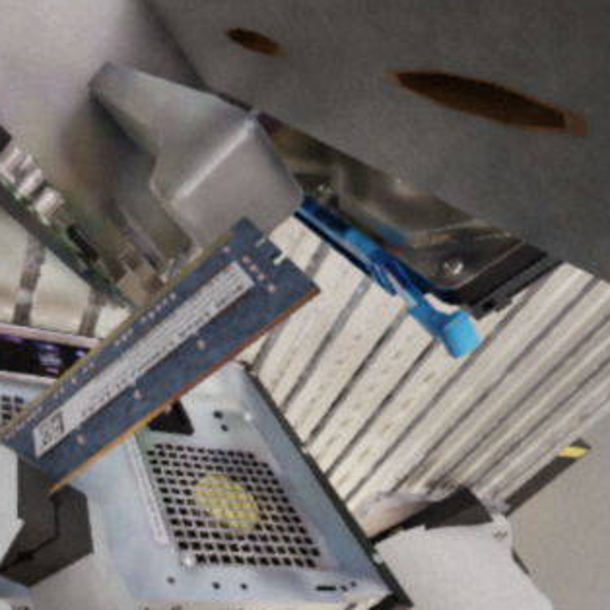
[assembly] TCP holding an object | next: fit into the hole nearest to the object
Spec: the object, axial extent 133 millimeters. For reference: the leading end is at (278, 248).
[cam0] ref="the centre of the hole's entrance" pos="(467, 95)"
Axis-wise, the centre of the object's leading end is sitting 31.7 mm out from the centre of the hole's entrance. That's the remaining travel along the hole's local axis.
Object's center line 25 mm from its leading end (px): (167, 339)
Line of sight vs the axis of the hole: 68 degrees
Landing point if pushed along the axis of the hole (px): (458, 98)
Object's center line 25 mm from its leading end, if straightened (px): (168, 340)
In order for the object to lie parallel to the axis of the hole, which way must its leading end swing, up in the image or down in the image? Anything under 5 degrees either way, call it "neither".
neither
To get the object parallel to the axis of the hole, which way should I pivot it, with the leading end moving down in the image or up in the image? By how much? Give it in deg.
Up, 1 degree
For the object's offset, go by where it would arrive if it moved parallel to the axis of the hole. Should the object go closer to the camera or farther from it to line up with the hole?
Closer
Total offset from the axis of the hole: 2.5 mm
